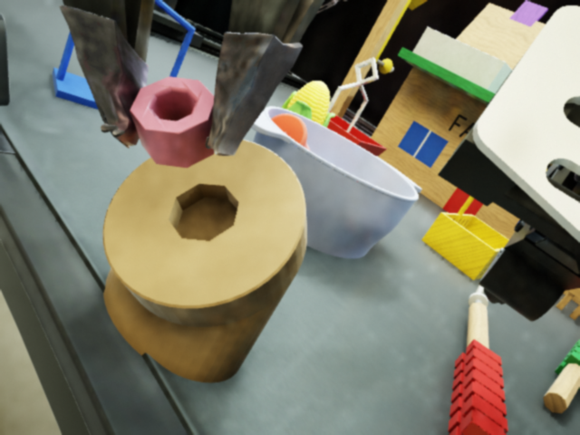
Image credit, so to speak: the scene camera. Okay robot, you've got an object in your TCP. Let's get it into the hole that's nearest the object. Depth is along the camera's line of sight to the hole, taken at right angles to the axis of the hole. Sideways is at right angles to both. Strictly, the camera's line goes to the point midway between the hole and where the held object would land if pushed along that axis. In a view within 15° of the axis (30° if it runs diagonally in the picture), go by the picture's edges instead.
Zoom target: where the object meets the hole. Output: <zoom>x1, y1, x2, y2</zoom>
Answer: <zoom>70, 60, 270, 260</zoom>
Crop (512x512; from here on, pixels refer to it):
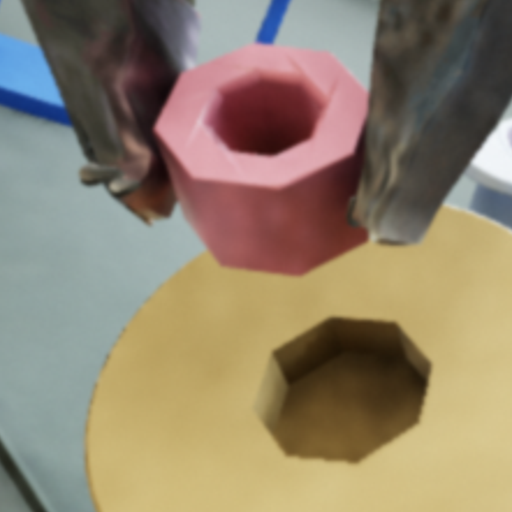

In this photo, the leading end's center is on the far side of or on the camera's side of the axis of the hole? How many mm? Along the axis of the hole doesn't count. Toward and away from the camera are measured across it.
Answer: 7.4 mm to the far side

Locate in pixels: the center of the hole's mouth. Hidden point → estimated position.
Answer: (343, 386)

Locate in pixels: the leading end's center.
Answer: (287, 203)

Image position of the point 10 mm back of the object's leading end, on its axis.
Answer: (270, 134)

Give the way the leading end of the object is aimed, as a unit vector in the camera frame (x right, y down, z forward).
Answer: [-0.03, 0.55, 0.83]

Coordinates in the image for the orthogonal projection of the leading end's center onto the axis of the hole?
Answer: (290, 256)

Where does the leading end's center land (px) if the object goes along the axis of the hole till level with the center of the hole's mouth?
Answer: (339, 337)

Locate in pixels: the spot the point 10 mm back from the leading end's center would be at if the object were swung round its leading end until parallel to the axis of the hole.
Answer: (260, 134)
